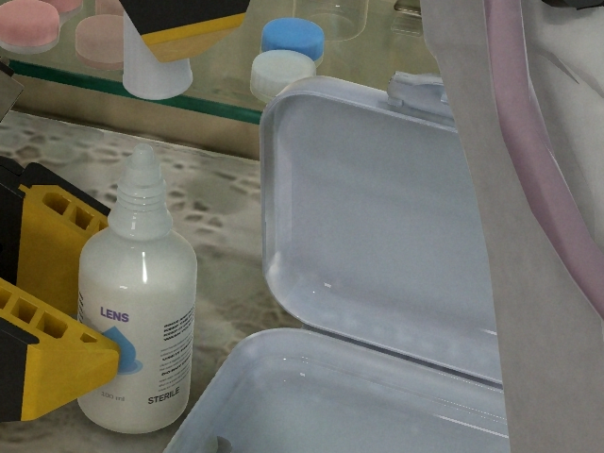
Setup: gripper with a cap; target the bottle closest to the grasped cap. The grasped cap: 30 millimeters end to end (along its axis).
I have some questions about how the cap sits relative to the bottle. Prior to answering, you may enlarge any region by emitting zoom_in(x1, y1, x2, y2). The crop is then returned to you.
zoom_in(80, 40, 210, 170)
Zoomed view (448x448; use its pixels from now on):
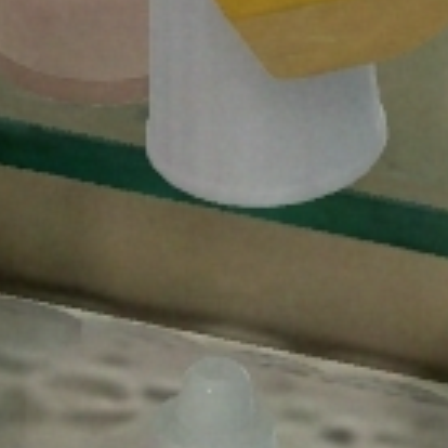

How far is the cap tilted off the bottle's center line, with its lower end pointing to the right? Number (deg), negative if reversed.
5

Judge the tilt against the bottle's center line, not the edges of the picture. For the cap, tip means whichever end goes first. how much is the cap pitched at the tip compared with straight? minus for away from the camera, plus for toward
-3°

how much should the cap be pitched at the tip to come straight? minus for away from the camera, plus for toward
+3°

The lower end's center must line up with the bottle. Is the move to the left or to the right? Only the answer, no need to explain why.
left

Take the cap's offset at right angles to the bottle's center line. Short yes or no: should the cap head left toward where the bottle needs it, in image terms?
Yes
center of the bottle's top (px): [217, 368]
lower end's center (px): [266, 142]
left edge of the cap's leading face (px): [146, 146]
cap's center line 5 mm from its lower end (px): [263, 101]
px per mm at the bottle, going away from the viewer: 5.0
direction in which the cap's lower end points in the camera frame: [0.02, 0.79, 0.61]
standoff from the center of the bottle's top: 27.6 mm
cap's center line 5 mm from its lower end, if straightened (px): [268, 100]
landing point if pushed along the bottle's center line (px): [257, 369]
